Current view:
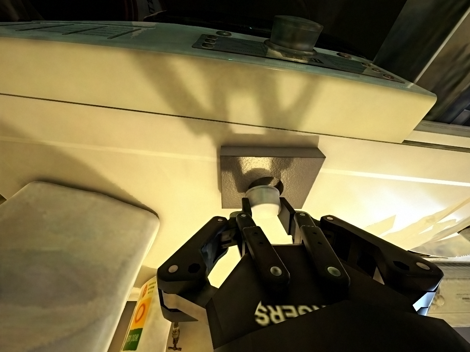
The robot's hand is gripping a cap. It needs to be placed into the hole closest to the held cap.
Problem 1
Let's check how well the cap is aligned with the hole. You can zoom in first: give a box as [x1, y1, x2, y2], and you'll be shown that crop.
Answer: [200, 150, 300, 250]
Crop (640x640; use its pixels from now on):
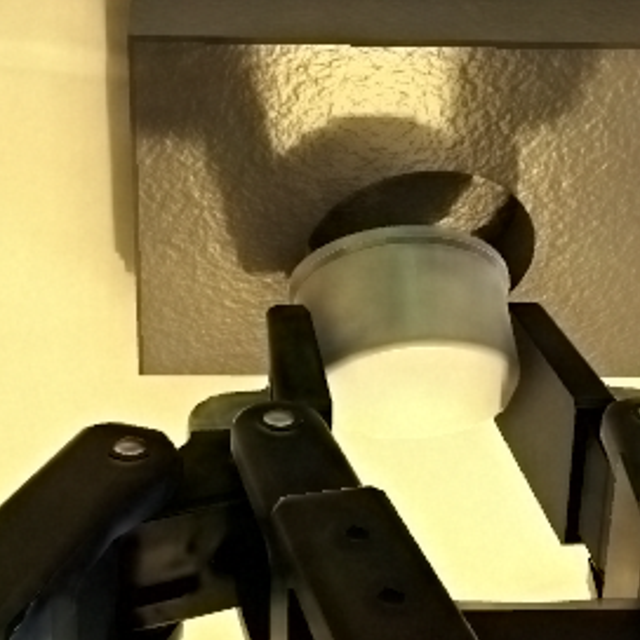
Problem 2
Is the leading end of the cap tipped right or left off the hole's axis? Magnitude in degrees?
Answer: Right, 4°
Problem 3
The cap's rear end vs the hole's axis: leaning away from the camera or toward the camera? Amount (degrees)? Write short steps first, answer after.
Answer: Leading end at (396, 287)
20 mm back along its center line: (410, 394)
If it were straight, that would be at (416, 379)
The difference has a component of 15.1 px away from the camera
At about 3.94 px/mm, that's 15.1 / 3.94 = 3.8 mm
Its rear end leans asin(3.8 / 20) = 11° that way, so its leading end points toward the camera
Answer: Away, 11°
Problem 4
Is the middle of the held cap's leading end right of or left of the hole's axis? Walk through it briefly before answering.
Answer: Leading end at (396, 287), hole at (419, 257)
Gap along the axis ≈ 6.2 mm
Pushed straight in, it lands at (390, 262)
Its miss has a component of 29.0 px left
Scale that way ≈ 5.73 px/mm
Offset = 29.0 / 5.73 = 5.1 mm
Answer: Left
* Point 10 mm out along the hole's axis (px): (429, 298)
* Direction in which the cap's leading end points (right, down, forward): [-0.01, -0.78, 0.63]
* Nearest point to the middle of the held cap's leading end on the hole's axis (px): (425, 282)
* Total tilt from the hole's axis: 12°
